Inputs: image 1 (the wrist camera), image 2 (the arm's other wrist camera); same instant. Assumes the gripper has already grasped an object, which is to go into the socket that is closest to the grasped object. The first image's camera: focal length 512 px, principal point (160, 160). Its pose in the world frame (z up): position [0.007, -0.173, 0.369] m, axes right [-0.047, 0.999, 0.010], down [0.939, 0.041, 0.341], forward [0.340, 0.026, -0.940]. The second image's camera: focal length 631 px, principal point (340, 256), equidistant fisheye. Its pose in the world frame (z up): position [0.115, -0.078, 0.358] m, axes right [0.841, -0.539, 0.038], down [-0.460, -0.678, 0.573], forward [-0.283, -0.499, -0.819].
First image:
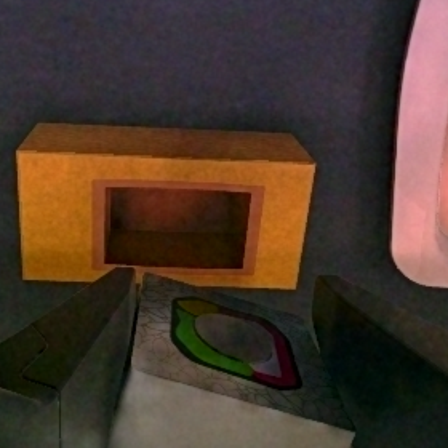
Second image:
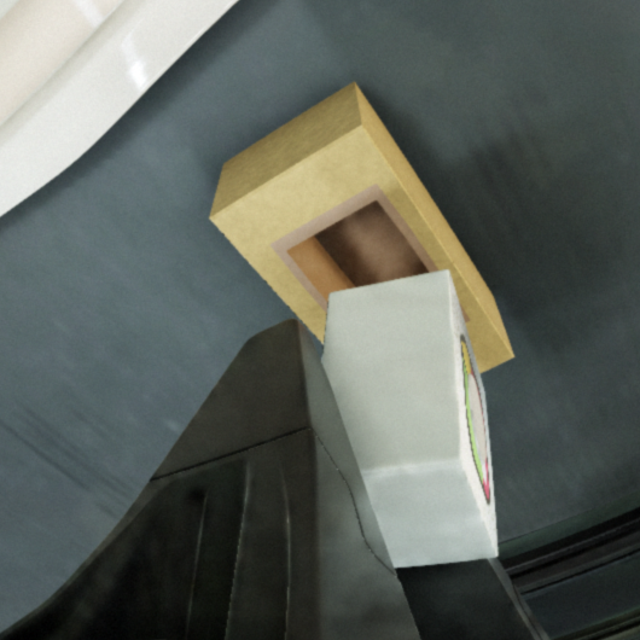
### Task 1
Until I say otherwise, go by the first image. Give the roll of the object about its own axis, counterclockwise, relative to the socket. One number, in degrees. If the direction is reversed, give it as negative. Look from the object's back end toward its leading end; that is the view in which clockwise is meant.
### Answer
-13.7
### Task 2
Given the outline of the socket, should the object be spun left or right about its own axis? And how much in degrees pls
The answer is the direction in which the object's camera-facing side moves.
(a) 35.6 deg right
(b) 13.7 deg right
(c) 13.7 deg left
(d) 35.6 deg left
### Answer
c
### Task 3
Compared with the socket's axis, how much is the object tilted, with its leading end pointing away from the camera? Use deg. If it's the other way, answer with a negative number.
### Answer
9.1
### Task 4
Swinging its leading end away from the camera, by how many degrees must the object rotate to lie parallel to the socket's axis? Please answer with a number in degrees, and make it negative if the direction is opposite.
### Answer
-9.1
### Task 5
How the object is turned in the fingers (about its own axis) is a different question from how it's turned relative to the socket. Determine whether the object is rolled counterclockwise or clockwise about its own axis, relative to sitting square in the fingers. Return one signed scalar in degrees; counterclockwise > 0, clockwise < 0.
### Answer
-14.8
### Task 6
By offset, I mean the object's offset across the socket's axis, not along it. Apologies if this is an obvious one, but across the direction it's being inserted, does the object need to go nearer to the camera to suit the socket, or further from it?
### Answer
nearer
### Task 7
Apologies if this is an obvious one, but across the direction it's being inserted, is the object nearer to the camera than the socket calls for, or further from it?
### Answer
further
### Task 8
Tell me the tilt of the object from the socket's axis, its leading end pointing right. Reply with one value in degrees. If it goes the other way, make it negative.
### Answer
1.3
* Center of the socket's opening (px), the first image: (176, 229)
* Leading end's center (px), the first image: (209, 334)
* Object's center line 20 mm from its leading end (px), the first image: (215, 388)
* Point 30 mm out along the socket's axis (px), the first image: (181, 289)
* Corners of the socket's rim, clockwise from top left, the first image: (105, 185), (251, 191), (242, 270), (104, 265)
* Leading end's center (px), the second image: (414, 346)
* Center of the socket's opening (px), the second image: (376, 285)
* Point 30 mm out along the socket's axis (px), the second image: (388, 373)
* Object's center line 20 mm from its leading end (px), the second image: (415, 434)
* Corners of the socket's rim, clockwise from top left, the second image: (284, 251), (378, 198), (458, 314), (374, 356)
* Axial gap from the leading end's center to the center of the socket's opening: 33.6 mm
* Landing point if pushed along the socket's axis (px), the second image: (395, 247)
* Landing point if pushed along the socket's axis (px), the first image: (197, 258)
